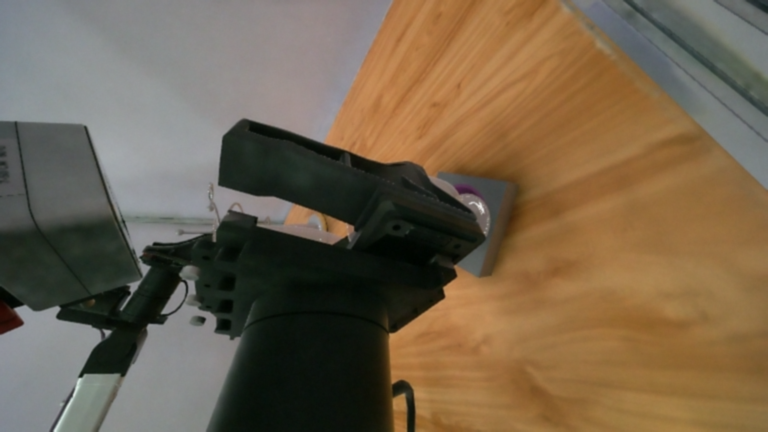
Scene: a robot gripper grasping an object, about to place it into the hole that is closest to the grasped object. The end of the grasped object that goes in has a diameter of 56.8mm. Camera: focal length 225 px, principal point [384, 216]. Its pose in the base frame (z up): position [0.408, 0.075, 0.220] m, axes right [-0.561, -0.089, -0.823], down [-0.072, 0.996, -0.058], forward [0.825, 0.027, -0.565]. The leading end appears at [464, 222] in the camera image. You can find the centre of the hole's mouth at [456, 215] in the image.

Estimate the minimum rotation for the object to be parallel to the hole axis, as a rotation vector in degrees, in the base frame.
[-3, -2, 0]
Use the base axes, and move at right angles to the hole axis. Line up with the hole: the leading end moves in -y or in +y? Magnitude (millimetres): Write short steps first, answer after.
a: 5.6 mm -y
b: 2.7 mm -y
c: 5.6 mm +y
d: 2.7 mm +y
Move down in the image ≈ -5.8 mm, along [-0.02, 1.00, 0.00]
Move away from the camera ≈ 12.3 mm, along [1.00, 0.02, 0.00]
y: -5.8 × 1.0 + 12.3 × 0.02 = -5.6 mm
=> a
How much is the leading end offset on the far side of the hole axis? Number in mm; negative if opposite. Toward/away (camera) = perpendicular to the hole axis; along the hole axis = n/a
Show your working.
Leading end at [464, 222], hole at [456, 215]
Gap along the axis ≈ 3.0 mm
Pushed straight in, it lands at [466, 222]
Its miss has a component of 10.1 px toward the camera
Scale that way ≈ 0.82 px/mm
Offset = 10.1 / 0.82 = 12.3 mm
=> -12.3
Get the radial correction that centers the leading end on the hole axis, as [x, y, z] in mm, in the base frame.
[12.4, -5.6, 0.0]
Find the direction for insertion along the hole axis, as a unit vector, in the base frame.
[0.00, 0.00, -1.00]
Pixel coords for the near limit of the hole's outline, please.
[483, 217]
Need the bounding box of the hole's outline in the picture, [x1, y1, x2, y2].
[435, 187, 483, 244]
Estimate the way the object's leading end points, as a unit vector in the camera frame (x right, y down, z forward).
[0.84, 0.11, 0.54]
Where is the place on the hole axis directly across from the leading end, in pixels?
[455, 215]
